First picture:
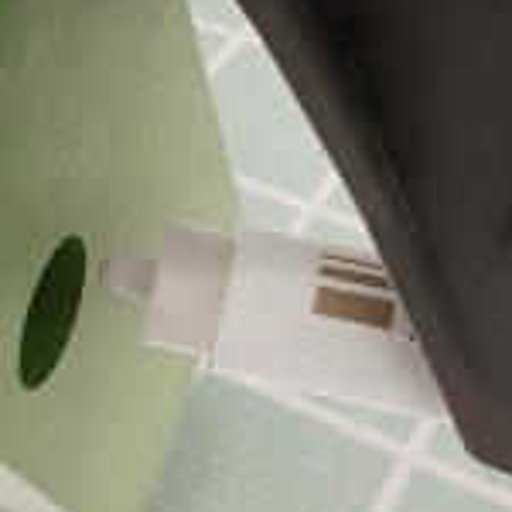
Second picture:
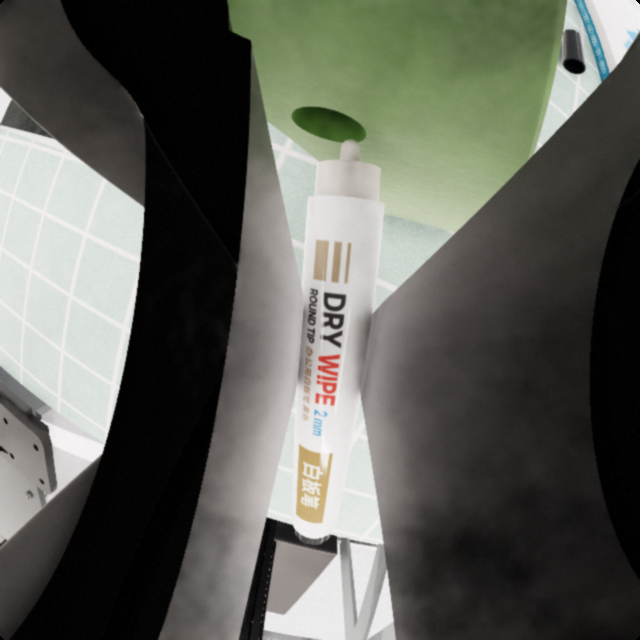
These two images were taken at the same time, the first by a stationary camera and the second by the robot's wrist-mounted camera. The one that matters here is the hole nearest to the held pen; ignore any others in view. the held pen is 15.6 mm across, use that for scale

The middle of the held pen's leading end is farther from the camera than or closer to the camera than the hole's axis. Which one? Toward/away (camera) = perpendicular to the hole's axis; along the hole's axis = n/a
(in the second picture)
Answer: closer
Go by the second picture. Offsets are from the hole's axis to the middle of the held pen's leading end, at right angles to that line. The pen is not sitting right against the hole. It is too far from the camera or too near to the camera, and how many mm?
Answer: Too near to the camera, by 2.8 mm.
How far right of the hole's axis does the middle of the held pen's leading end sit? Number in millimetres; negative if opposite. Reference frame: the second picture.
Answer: 5.4
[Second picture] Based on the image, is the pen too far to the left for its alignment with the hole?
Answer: No
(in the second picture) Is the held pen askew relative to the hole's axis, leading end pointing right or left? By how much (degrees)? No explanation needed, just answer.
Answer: left, 13°
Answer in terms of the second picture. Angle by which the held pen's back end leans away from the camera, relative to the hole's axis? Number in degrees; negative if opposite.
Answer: 5
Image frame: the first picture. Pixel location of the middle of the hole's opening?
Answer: [53, 312]
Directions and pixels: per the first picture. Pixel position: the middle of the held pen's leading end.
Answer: [99, 268]
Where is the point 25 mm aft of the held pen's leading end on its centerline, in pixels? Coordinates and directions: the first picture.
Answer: [337, 319]
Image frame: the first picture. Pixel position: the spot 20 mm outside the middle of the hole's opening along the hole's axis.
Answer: [238, 371]
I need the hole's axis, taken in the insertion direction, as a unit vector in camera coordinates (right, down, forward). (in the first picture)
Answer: [-0.91, -0.26, 0.33]
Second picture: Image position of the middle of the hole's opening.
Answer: [328, 126]
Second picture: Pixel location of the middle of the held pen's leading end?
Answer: [351, 139]
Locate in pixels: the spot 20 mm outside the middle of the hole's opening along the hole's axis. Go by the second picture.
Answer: [301, 209]
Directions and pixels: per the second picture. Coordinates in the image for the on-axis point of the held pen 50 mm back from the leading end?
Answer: [331, 366]
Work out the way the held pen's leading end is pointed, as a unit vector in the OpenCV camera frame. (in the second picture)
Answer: [0.08, -0.95, -0.29]
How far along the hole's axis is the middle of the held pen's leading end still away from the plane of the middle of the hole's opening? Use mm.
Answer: 2.7 mm
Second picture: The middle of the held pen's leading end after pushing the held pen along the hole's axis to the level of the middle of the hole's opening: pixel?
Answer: [354, 128]
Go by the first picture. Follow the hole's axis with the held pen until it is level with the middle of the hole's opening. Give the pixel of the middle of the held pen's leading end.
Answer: [75, 261]
